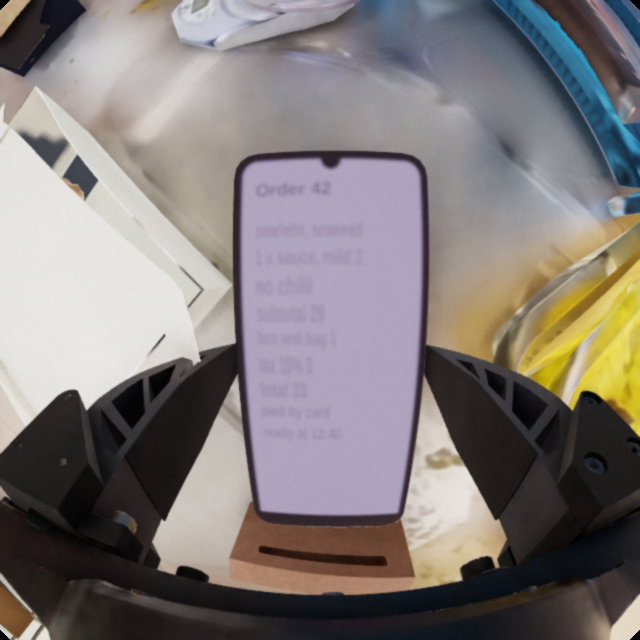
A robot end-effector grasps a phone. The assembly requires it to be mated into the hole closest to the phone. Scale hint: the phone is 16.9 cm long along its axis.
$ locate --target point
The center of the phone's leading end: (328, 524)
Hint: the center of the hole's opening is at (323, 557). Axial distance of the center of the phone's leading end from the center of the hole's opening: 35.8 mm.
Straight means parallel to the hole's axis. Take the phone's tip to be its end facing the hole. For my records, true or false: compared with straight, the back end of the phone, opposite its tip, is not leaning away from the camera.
True
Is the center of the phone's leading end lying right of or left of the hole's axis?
Left
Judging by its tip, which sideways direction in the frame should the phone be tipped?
Left
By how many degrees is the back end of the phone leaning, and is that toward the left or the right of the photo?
8°, toward the left.
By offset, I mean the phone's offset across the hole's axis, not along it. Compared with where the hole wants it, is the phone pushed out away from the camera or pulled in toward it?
Pulled in
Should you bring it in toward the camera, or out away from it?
Out away from it
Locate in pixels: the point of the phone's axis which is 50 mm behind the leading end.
(329, 445)
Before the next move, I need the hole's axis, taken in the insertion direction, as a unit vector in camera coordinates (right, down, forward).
[-0.14, 0.98, 0.13]
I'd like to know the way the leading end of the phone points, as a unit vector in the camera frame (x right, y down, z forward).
[0.00, 0.99, 0.15]
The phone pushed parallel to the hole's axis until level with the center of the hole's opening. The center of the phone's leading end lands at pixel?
(318, 563)
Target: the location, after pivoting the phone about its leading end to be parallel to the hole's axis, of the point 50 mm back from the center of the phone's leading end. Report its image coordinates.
(346, 444)
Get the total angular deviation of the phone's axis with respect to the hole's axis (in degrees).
8°
